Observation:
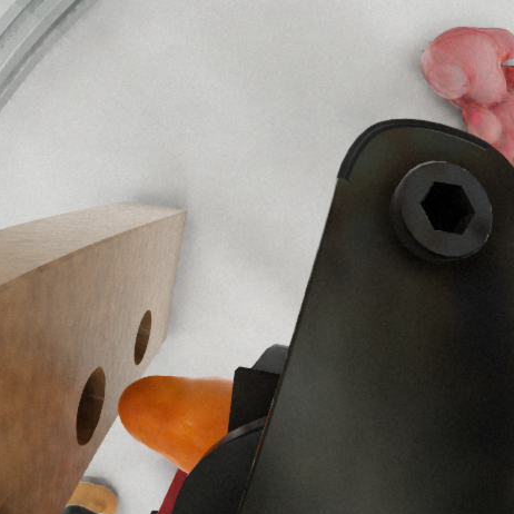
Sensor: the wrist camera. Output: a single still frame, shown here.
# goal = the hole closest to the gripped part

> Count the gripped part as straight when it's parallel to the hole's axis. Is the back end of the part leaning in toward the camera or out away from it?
toward

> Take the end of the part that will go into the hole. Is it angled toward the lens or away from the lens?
Away from the lens

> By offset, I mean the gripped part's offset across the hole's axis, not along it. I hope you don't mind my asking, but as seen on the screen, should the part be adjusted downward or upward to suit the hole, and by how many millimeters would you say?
Downward, 3 mm

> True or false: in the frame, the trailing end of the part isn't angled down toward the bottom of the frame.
False

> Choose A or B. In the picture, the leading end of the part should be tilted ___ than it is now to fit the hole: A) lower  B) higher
A

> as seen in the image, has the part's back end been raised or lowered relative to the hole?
it's been lowered.

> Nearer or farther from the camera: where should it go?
nearer

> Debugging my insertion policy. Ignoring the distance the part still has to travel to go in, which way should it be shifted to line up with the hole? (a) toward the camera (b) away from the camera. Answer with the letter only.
a

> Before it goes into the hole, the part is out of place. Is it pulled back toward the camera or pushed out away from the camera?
Pushed out
